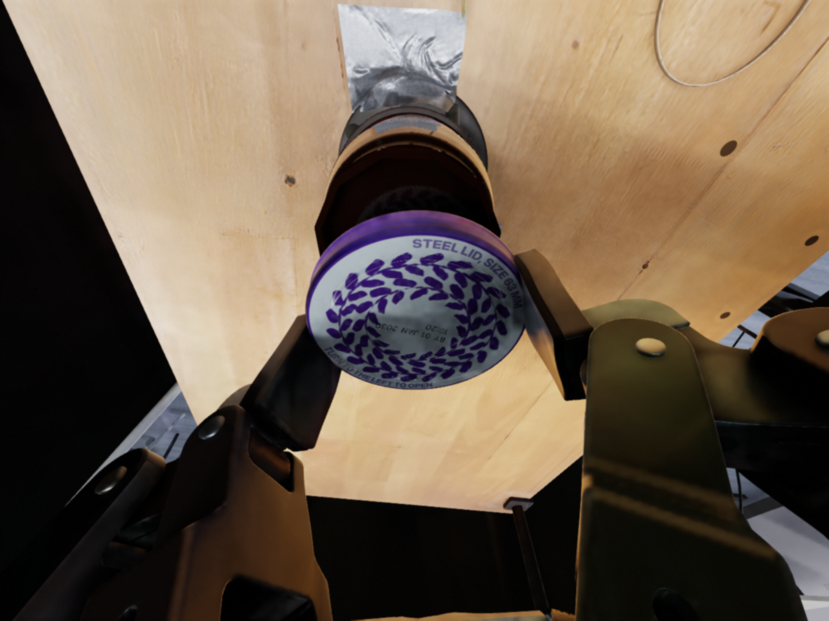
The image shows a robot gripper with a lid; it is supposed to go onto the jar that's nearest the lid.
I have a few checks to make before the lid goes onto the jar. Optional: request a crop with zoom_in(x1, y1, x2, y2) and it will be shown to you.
zoom_in(260, 0, 640, 380)
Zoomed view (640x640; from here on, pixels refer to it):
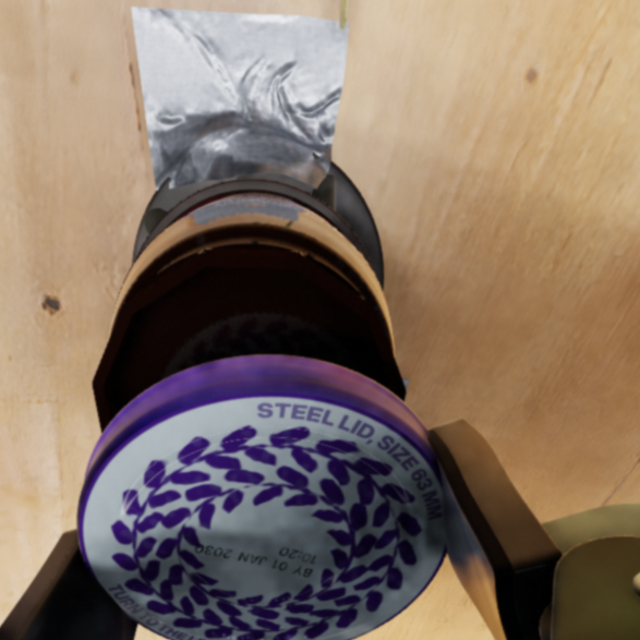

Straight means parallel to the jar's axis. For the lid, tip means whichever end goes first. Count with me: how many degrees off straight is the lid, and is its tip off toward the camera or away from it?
6 degrees, toward the camera.

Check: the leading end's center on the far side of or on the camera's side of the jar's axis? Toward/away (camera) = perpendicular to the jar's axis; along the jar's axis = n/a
Far side

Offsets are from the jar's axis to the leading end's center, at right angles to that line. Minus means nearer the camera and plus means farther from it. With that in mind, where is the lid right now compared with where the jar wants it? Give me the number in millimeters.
+14.5 mm

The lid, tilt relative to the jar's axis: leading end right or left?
Left

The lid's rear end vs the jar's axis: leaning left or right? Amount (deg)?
2° right
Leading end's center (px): [264, 524]
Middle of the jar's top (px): [249, 426]
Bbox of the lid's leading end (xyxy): [85, 353, 442, 626]
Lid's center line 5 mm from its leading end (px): [265, 542]
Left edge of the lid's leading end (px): [89, 524]
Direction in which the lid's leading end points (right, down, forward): [-0.02, -0.68, 0.74]
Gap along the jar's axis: 12.5 mm
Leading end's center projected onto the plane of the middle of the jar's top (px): [264, 489]
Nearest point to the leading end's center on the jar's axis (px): [247, 456]
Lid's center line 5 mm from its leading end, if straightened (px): [264, 540]
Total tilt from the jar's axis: 6°
